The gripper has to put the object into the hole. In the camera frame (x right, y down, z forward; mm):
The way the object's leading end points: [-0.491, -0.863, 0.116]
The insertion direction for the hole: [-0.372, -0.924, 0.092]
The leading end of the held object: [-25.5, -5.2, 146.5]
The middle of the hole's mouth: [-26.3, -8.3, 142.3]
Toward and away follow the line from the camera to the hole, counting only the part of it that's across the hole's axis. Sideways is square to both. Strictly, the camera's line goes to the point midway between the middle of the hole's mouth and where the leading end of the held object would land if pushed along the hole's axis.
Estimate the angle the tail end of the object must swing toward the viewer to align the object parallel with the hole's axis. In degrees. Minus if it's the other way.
-2.5
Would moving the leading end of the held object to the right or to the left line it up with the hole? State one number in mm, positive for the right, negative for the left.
-0.2
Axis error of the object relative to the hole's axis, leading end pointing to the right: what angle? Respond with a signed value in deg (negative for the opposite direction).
-7.4
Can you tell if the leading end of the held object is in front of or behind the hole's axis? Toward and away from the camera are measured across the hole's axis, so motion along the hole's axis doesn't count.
behind
